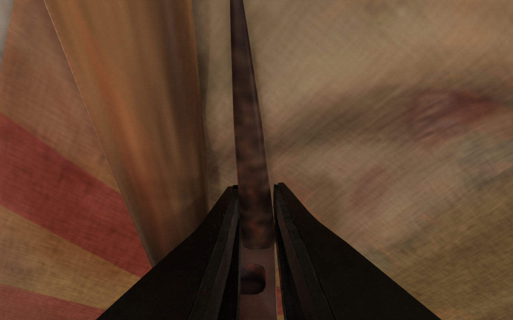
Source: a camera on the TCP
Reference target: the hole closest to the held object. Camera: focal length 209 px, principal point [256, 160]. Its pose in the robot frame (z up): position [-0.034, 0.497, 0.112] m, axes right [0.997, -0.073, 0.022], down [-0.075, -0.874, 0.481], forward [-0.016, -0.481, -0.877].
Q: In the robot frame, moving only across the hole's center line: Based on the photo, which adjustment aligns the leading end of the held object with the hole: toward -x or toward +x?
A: -x
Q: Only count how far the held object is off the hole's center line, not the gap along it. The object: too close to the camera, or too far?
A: Too close
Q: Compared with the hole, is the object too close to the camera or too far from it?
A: Too close
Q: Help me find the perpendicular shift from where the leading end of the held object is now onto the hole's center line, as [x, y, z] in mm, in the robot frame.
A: [-8.0, 0.0, -1.3]
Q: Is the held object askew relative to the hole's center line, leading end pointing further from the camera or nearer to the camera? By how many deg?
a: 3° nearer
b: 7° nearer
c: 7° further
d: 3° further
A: b
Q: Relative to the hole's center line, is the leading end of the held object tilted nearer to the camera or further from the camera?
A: nearer
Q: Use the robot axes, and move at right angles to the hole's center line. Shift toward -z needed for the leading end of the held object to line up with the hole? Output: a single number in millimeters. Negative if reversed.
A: 1.3
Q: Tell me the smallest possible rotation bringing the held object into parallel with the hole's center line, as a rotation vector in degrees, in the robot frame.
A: [7, 0, 0]
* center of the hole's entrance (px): [248, 278]
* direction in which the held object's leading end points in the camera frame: [0.08, 0.92, 0.37]
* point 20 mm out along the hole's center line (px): [245, 255]
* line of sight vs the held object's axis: 48°
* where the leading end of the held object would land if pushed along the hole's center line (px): [263, 279]
